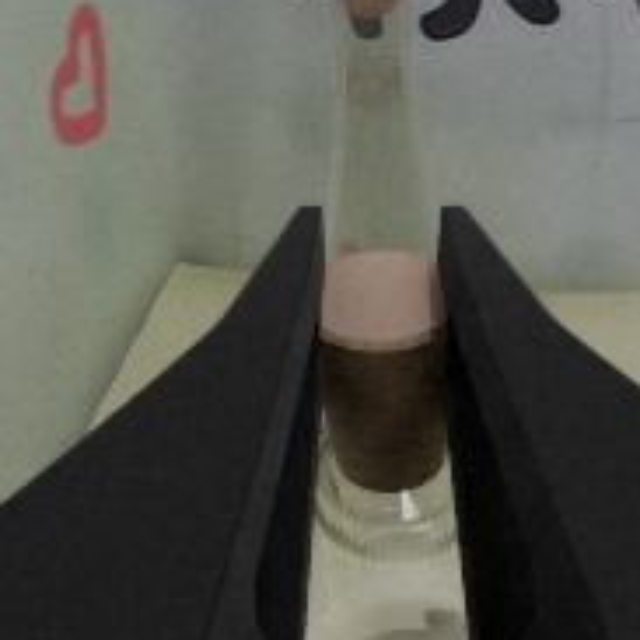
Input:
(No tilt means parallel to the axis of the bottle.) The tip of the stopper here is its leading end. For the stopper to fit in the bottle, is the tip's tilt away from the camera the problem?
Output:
No
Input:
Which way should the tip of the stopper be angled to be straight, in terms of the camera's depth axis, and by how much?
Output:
Away from the camera, 9°
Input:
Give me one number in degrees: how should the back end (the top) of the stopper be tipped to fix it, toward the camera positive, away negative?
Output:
+9°
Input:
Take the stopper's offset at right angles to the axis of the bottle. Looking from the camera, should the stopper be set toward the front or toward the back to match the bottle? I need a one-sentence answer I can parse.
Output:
It should be set toward the back.
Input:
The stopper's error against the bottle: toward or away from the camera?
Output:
Toward
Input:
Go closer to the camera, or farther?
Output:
Farther.
